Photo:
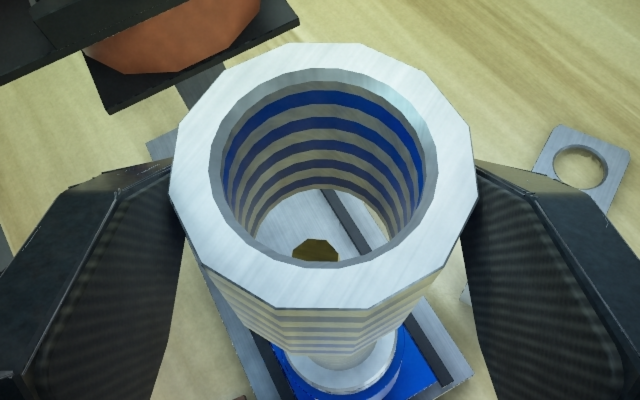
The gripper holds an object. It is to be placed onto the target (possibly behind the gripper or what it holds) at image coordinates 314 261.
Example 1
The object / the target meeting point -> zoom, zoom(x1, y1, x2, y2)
zoom(140, 90, 450, 400)
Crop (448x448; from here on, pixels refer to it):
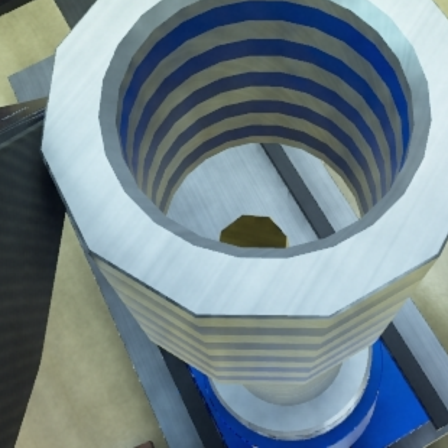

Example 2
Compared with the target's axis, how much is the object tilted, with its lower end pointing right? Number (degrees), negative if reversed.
-5

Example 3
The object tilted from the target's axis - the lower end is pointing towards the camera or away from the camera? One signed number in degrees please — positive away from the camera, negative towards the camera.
3

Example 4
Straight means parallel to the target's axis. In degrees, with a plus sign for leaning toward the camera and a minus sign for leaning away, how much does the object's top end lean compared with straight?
+3°

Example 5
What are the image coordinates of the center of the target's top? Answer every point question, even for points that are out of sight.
[251, 247]

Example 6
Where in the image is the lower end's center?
[263, 235]

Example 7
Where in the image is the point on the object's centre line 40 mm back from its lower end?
[264, 117]

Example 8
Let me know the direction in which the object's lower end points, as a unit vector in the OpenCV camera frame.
[0.00, 0.42, 0.91]

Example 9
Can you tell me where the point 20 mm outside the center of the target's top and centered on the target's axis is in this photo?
[235, 200]

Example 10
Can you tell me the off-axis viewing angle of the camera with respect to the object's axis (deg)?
19 deg

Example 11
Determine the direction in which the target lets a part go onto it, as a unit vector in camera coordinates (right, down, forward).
[0.11, 0.44, 0.89]

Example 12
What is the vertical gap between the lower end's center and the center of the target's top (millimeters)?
4.5 mm

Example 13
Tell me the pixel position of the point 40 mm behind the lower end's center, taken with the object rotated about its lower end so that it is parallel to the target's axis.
[226, 110]

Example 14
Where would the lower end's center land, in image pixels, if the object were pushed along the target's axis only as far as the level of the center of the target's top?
[266, 244]

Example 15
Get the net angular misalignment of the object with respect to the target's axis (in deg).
6 deg
